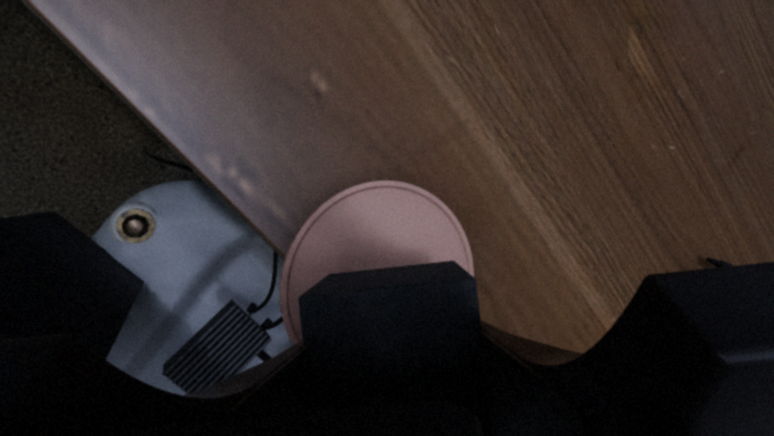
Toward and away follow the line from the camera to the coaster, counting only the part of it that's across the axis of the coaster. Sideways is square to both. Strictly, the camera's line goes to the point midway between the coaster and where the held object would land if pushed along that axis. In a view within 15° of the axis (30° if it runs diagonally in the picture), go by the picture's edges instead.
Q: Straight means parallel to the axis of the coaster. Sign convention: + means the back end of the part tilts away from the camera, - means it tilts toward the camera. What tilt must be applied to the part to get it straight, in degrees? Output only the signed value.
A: +25.0

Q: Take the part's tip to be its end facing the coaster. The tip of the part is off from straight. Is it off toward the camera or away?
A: away

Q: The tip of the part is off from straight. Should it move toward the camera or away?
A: toward

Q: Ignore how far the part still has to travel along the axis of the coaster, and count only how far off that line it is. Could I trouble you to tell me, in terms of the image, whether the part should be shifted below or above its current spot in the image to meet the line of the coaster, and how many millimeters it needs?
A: Above, 13.7 mm

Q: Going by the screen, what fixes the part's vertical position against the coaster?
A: Bring it higher

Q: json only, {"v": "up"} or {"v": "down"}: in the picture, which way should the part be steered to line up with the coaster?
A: {"v": "up"}
